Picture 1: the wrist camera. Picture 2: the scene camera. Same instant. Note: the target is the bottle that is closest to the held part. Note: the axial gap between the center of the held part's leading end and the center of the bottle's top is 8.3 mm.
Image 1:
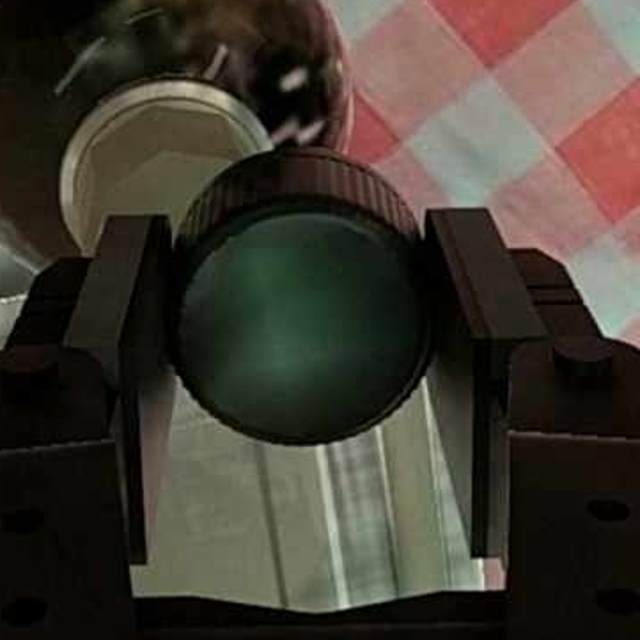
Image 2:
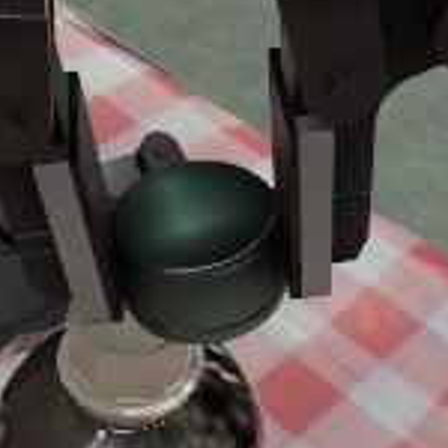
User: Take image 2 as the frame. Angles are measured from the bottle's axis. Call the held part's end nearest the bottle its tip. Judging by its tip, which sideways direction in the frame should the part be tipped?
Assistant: Left

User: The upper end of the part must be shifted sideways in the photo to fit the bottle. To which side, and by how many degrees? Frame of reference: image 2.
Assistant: Right, 10°

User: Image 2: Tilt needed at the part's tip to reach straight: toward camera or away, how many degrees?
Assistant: Away, 2°

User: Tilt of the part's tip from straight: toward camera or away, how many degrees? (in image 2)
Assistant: Toward, 2°
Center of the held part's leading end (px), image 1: (299, 266)
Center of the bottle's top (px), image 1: (182, 232)
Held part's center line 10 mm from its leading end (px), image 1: (300, 301)
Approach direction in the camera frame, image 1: [-0.16, -0.31, 0.94]
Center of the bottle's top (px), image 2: (132, 306)
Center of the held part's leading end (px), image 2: (205, 283)
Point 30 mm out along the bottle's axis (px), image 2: (134, 187)
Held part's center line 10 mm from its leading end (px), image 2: (199, 243)
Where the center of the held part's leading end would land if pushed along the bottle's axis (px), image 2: (202, 312)
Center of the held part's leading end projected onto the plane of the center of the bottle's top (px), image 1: (286, 237)
